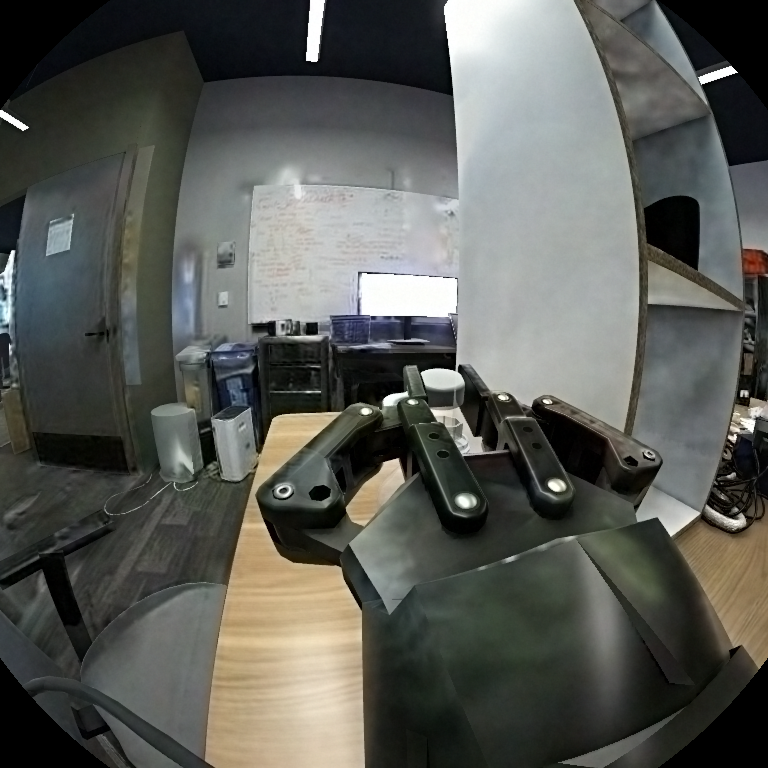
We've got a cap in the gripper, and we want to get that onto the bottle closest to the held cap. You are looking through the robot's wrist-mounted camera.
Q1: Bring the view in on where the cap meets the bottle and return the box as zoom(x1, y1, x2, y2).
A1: zoom(400, 340, 500, 440)
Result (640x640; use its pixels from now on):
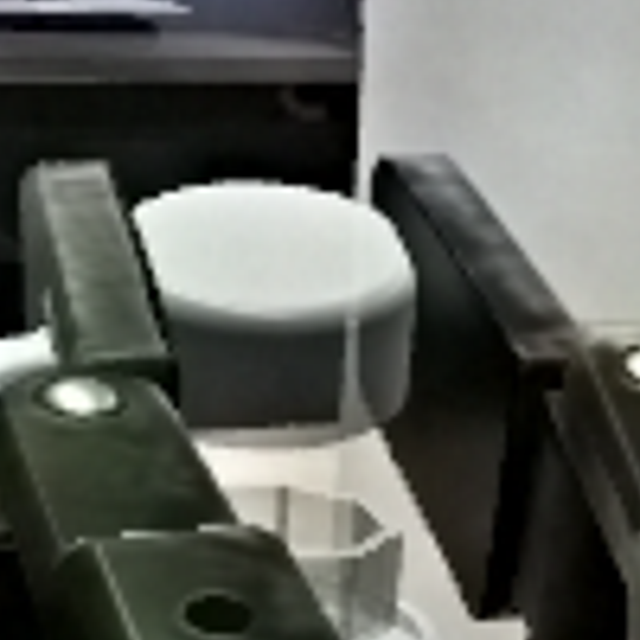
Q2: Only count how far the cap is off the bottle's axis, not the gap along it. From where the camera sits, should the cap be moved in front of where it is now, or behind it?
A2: in front
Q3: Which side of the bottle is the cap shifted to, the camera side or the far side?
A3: The far side, 11.3 mm.
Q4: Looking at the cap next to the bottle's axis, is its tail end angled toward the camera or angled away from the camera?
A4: Toward
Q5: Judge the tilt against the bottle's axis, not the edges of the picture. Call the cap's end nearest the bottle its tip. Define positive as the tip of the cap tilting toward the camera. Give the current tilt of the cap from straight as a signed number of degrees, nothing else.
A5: -15
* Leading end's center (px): (255, 368)
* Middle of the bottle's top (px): (272, 518)
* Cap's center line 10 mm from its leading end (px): (262, 257)
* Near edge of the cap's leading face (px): (248, 450)
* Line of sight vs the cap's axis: 61 degrees
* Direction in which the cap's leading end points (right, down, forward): [0.03, 0.89, 0.45]
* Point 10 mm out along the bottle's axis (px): (280, 391)
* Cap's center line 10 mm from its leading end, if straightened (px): (262, 246)
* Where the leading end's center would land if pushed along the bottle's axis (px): (248, 474)
